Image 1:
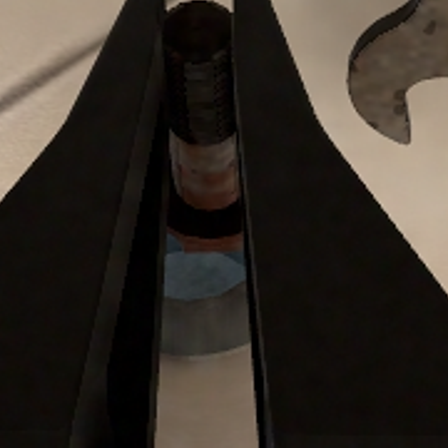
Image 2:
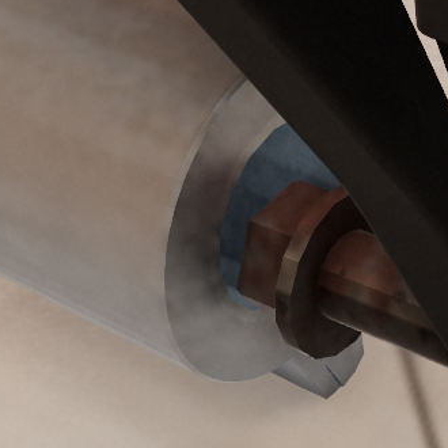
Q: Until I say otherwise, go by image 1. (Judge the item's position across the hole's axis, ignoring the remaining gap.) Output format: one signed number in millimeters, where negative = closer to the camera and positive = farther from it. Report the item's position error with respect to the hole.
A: 1.8

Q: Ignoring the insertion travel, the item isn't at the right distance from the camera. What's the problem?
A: It's too far from the camera.

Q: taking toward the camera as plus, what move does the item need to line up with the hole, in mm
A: +1.8 mm

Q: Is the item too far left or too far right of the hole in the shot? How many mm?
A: Right, 3.6 mm
